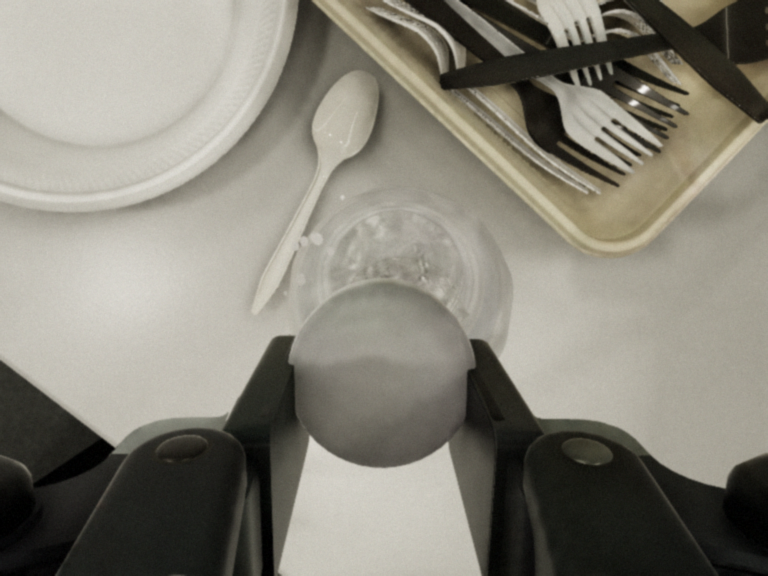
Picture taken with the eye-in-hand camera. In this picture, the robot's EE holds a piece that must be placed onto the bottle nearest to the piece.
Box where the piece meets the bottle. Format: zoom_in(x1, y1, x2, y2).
zoom_in(290, 230, 580, 520)
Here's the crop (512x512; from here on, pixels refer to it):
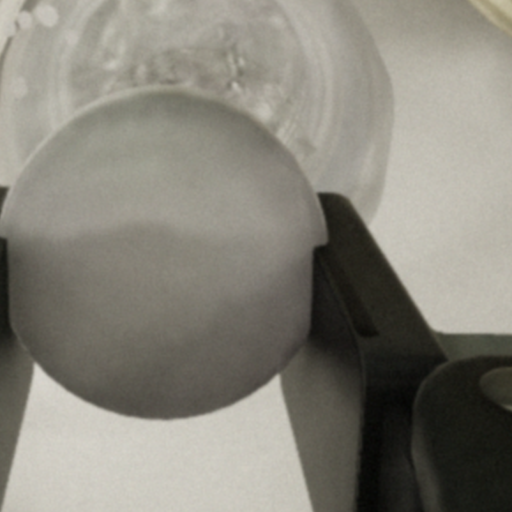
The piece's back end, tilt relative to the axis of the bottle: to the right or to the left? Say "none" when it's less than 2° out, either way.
none
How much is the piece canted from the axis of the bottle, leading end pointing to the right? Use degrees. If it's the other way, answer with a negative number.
-1
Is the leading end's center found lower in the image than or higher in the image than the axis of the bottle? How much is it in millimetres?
5.6 mm lower
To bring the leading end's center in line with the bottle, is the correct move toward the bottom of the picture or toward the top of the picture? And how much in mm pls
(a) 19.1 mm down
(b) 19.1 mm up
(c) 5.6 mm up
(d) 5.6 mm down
c
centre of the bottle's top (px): [200, 172]
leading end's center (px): [162, 230]
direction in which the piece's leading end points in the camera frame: [0.00, -0.09, 1.00]
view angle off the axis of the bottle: 9°
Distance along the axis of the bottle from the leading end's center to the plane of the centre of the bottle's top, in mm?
Unclear when looking along the axis: probably 0 to 8 mm. A look from the side would settle it.
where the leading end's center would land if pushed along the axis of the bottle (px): [163, 226]
